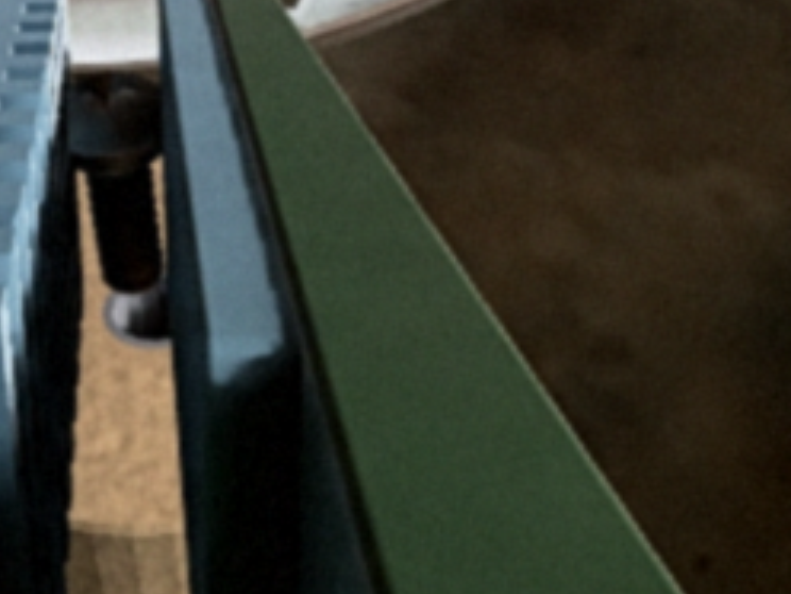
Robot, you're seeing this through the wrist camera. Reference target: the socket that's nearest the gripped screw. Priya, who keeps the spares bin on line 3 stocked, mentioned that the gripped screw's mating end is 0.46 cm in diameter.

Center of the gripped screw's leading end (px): (133, 275)
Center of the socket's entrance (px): (158, 308)
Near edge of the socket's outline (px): (162, 340)
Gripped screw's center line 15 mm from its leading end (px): (108, 103)
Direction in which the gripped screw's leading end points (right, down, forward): [0.08, 0.80, 0.60]
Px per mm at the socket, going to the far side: 8.2
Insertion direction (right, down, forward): [0.06, 0.80, 0.60]
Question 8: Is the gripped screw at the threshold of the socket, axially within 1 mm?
No
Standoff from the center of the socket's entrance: 11 mm
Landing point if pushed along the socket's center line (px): (147, 380)
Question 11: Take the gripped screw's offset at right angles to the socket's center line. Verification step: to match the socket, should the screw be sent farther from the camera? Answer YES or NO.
YES
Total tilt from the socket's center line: 1°
